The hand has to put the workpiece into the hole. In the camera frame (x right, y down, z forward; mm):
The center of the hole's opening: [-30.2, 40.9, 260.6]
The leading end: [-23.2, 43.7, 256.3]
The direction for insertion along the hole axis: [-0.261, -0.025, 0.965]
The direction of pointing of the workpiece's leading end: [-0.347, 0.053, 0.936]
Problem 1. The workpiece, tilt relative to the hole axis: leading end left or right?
Left
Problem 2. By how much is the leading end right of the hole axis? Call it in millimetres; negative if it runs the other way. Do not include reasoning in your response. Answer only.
5.7
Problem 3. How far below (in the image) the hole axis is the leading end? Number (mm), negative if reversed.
2.7
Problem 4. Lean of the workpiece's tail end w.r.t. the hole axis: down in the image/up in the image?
Up
